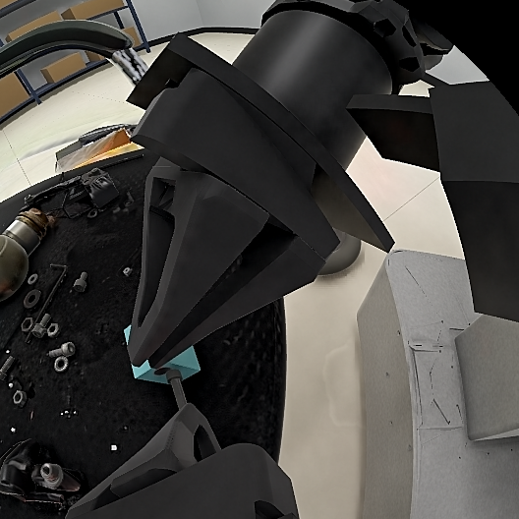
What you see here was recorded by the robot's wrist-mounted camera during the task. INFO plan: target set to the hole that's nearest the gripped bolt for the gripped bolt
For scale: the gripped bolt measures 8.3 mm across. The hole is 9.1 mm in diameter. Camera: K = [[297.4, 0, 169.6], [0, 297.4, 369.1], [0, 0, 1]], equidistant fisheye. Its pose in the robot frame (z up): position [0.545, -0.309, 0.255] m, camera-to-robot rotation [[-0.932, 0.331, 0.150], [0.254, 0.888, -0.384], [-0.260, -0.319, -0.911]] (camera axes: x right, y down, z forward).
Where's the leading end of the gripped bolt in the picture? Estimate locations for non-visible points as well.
(172, 372)

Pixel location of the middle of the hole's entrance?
(162, 371)

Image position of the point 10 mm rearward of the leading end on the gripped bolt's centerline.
(177, 388)

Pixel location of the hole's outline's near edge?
(161, 368)

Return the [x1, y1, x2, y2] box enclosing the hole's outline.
[154, 367, 170, 375]

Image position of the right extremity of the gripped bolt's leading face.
(180, 370)

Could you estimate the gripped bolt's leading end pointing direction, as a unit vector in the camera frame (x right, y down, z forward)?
[-0.24, -0.82, 0.51]

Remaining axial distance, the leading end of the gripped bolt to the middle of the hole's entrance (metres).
0.002 m

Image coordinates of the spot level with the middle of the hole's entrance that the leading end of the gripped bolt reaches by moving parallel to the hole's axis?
(171, 368)

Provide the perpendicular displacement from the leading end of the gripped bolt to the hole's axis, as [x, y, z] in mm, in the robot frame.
[5.0, 0.0, 0.6]

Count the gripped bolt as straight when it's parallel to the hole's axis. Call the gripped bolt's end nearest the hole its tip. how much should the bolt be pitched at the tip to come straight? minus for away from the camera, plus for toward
+8°

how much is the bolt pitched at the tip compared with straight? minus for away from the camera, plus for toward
-8°

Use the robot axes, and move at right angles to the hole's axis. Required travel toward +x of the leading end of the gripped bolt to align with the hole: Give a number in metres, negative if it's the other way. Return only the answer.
0.005
